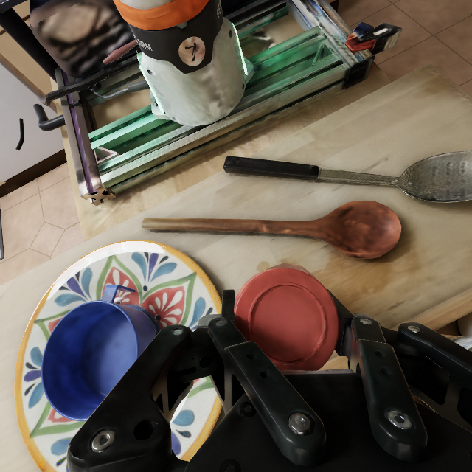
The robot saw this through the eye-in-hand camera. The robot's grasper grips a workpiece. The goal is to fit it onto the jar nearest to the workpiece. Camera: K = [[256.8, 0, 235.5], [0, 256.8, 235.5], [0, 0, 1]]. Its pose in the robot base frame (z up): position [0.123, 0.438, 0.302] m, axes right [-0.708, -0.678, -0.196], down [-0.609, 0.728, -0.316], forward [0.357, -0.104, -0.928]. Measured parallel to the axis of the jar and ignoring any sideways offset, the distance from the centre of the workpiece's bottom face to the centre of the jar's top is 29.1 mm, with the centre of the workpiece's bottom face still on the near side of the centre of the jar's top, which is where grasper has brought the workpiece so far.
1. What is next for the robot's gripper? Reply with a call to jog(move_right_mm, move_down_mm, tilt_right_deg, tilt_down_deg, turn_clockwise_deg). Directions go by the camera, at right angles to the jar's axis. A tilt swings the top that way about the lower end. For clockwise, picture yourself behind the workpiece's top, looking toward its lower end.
jog(4.9, -13.5, -13, -7, 0)

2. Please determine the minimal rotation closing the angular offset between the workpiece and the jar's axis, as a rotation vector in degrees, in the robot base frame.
[-4, 15, 0]

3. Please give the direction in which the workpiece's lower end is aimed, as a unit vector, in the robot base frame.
[0.25, 0.06, -0.97]

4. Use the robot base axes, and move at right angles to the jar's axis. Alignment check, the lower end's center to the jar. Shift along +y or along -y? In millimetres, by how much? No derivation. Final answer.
13.2 mm -y

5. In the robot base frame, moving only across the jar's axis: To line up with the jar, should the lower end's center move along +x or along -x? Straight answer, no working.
+x

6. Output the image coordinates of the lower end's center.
(279, 317)

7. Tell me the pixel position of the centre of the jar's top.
(287, 298)

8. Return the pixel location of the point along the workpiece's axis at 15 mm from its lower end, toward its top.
(285, 320)

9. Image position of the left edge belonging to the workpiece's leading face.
(231, 318)

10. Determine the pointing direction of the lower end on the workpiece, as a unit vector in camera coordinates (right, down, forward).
[-0.03, 0.20, 0.98]

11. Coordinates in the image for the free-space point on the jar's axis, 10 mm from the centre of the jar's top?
(287, 296)

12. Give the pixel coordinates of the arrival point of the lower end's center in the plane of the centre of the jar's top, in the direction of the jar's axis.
(281, 318)
